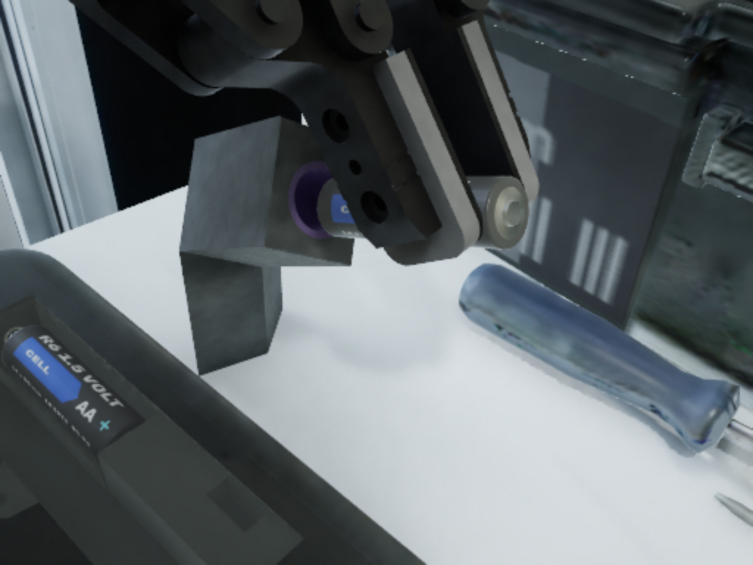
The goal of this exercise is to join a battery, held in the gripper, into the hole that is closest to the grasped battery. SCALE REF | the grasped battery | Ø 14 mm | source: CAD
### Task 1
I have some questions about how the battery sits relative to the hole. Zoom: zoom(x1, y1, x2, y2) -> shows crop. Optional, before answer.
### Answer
zoom(220, 140, 370, 290)
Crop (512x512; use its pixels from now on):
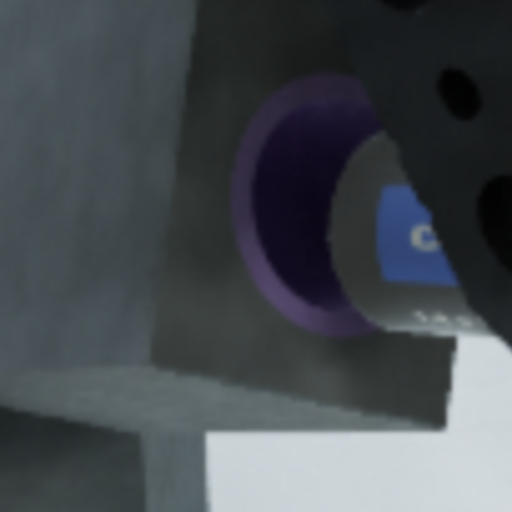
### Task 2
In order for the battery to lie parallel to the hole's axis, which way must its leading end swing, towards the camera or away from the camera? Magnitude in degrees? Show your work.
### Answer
Leading end at [399, 228]
10 mm back along its center line: [501, 232]
If it were straight, that would be at [494, 219]
The difference has a component of 6.4 px away from the camera
At about 11.39 px/mm, that's 6.4 / 11.39 = 0.6 mm
Its back end leans asin(0.6 / 10) = 3° that way, so its leading end points towards the camera
=> 3 degrees away
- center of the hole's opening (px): [339, 205]
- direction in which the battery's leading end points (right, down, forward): [-0.71, -0.10, 0.69]
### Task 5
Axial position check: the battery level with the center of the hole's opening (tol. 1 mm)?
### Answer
no
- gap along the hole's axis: 4.7 mm
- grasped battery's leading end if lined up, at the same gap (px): [381, 200]
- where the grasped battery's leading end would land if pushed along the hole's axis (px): [357, 233]
